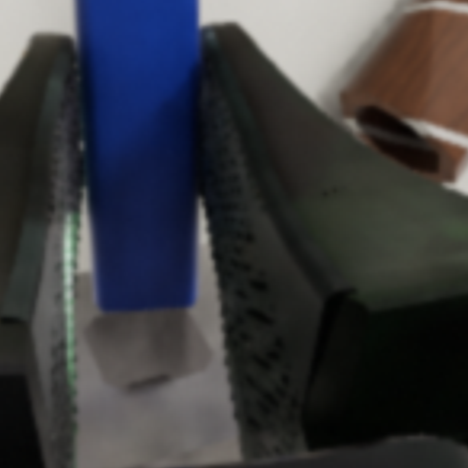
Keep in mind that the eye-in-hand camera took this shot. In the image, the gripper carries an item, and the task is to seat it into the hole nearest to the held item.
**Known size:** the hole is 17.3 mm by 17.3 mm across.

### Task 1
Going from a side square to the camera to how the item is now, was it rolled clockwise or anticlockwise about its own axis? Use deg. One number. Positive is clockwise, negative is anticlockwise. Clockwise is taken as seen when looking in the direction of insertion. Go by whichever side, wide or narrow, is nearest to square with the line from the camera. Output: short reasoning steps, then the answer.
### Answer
Across its leading end, its midline runs from (100, 290) to (188, 284)
Square to the camera, that would run from (100, 288) to (189, 285)
So it's rolled about 2° anticlockwise
Final answer: -2
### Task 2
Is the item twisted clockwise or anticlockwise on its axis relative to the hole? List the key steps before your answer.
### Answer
Across its leading end, its midline runs from (100, 290) to (188, 284)
Matched to the hole, that would run from (102, 297) to (186, 277)
So it's rolled about 16° clockwise
Final answer: clockwise
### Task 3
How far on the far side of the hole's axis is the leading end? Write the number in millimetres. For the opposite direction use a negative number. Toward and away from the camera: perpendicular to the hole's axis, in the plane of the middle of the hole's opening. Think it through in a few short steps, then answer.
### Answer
Leading end at (144, 287), hole at (147, 343)
Gap along the axis ≈ 5.1 mm
Pushed straight in, it lands at (145, 309)
Its miss has a component of 34.9 px further from the camera
Scale that way ≈ 4.31 px/mm
Offset = 34.9 / 4.31 = 8.1 mm
Final answer: 8.1
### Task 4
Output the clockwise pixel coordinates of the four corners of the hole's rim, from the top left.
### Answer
(78, 320), (179, 296), (221, 366), (110, 396)
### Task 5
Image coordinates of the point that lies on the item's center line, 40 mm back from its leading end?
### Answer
(137, 74)
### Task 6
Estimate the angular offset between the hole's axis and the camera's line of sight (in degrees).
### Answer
42 degrees
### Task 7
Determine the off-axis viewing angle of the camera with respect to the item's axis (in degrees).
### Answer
47 degrees
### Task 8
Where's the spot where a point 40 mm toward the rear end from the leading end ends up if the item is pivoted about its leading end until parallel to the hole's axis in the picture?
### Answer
(141, 76)
